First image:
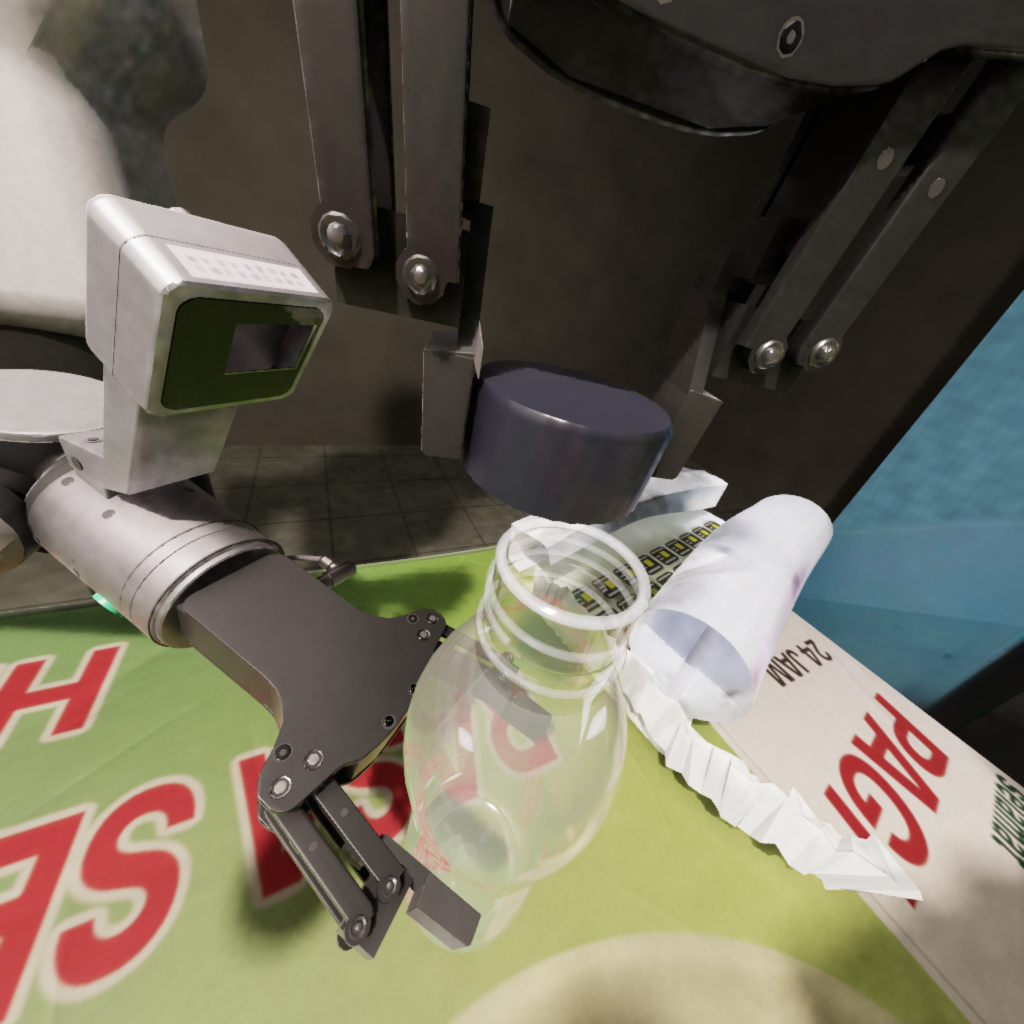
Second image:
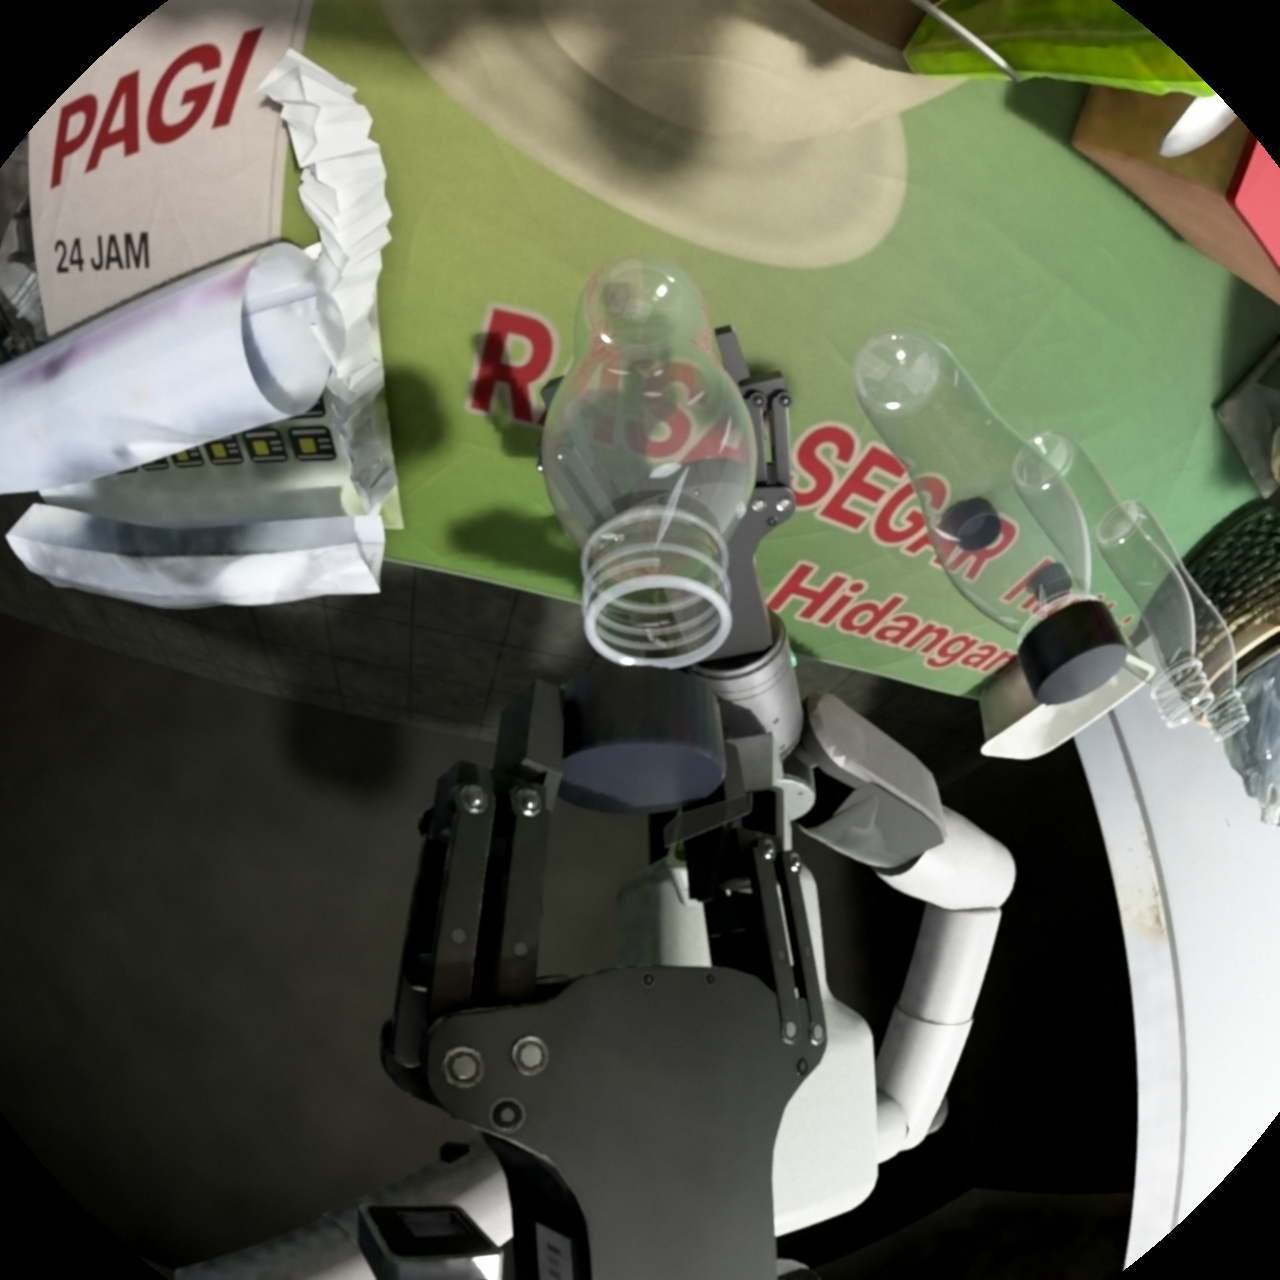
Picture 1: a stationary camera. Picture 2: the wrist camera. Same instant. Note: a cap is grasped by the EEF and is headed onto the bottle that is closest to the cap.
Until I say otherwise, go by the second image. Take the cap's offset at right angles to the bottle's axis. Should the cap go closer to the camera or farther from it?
Closer

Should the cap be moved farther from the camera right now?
No

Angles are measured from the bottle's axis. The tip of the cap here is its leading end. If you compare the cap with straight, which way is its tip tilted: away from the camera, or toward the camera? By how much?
Away from the camera, 2.7 degrees

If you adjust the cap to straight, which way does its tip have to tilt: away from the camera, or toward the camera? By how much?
Toward the camera, 2.7 degrees

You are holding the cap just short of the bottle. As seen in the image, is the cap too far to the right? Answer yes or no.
No

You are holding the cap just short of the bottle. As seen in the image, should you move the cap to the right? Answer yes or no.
Yes

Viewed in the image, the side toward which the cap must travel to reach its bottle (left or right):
Right
